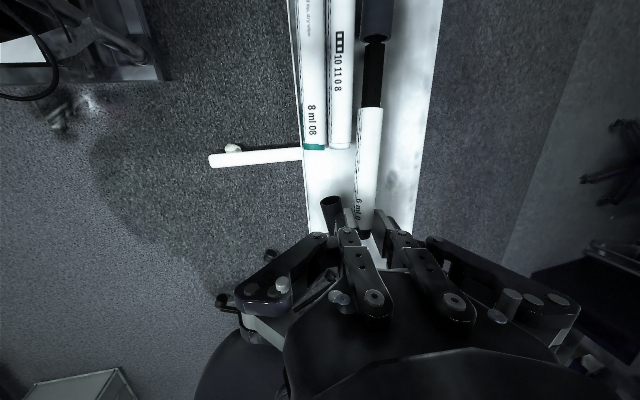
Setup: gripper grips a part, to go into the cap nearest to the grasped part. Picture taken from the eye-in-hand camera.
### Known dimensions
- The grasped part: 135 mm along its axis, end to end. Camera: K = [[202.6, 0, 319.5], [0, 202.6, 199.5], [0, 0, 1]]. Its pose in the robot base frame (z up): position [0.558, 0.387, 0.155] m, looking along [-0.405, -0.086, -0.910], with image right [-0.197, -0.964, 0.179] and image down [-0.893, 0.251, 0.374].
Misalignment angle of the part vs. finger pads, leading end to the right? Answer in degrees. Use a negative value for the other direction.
0

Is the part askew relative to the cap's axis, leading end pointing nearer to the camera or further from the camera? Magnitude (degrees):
Further, 8°

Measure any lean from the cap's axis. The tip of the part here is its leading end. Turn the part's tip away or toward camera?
toward

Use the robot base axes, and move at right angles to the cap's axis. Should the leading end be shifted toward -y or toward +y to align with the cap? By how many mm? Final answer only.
+y, 1 mm

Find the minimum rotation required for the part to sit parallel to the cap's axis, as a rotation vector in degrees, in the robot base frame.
[-2, -8, 2]

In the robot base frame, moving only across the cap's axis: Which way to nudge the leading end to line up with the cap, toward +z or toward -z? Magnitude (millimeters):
+z, 2 mm

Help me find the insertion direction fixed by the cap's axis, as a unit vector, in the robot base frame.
[0.98, -0.22, 0.00]

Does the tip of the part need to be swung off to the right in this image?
Yes.

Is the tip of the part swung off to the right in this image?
No.
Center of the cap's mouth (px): [375, 38]
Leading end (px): [375, 47]
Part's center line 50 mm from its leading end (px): [369, 126]
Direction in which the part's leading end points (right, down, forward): [0.02, -0.97, -0.24]
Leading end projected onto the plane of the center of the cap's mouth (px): [375, 39]
